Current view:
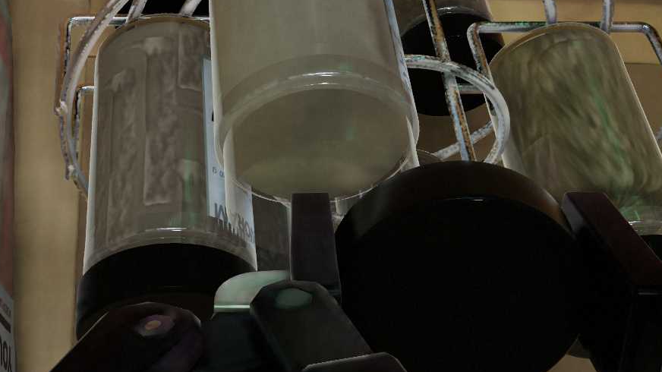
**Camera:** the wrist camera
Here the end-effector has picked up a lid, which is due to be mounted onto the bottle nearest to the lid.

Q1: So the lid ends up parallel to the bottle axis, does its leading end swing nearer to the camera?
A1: Yes
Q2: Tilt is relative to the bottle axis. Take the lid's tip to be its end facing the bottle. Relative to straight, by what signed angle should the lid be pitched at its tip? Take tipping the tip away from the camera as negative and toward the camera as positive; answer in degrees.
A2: +24°
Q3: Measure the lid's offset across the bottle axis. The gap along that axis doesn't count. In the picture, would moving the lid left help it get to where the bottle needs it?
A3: Yes
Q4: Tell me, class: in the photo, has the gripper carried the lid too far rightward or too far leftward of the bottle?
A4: It has carried it too far rightward.
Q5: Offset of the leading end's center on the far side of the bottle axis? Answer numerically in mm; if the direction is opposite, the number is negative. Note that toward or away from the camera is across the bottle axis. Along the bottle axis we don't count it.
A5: -1
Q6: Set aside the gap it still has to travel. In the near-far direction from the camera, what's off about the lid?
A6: It's too near the camera.
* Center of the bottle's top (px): (318, 149)
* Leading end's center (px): (449, 267)
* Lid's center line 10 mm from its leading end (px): (457, 301)
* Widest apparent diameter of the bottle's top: 203 px
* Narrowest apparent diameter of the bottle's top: 127 px
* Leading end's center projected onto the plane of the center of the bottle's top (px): (417, 126)
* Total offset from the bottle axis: 21 mm
